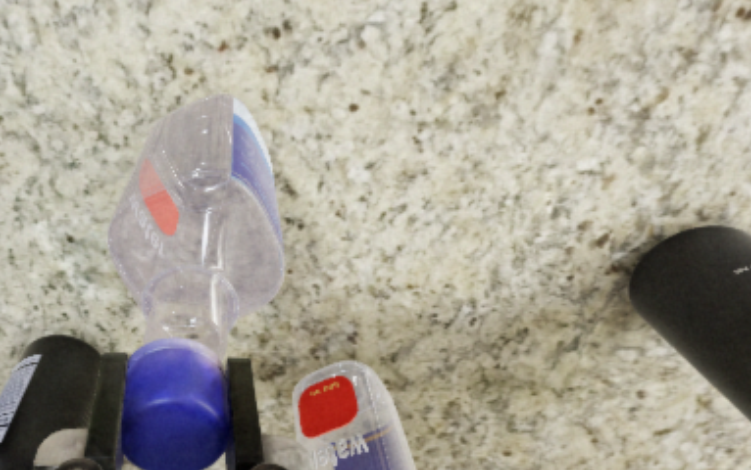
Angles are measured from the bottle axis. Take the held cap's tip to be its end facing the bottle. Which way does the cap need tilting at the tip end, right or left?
Right
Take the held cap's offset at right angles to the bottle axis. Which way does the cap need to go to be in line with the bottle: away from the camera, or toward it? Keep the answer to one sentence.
It needs to go toward the camera.
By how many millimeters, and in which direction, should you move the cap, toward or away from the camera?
7 mm toward the camera
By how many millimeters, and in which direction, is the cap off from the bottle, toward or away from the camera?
7 mm away from the camera
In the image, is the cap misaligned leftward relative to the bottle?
Yes
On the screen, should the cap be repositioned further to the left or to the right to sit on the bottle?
It should be repositioned further to the right.
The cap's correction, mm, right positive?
2 mm
